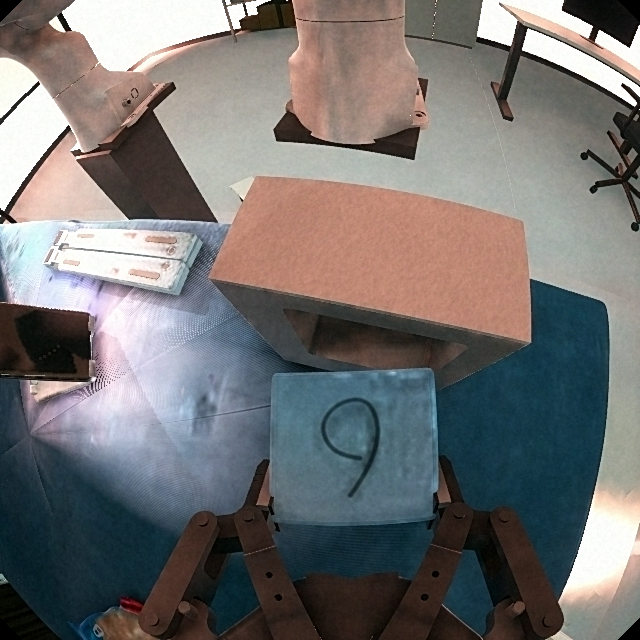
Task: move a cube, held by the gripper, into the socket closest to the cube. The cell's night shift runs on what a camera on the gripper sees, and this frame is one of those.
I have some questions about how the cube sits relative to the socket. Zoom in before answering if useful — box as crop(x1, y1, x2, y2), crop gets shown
crop(110, 180, 480, 550)
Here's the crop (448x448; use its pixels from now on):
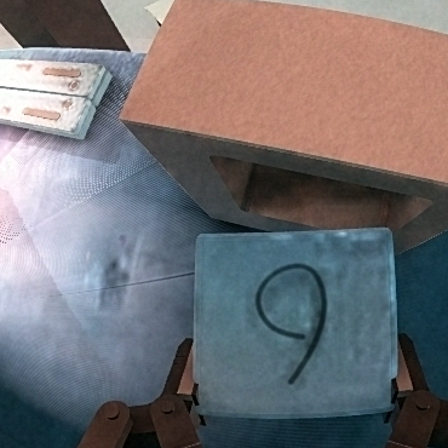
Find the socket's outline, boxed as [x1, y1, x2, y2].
[206, 153, 437, 240]
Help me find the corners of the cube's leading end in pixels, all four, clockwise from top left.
(194, 232), (394, 225), (359, 243), (230, 248)
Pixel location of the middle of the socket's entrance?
(315, 207)
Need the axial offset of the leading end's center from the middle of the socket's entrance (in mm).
11.9 mm
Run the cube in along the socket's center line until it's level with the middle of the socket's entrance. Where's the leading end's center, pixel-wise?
(300, 214)
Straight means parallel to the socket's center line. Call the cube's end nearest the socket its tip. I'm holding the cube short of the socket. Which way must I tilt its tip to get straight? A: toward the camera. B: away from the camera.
B
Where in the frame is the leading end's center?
(294, 240)
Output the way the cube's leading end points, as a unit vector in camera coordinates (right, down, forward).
[-0.01, -0.96, 0.29]
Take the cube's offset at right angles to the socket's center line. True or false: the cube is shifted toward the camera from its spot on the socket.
False
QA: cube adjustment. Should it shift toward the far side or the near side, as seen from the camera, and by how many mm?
Near side, 17.6 mm
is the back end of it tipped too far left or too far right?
right
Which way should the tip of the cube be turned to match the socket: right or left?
Right
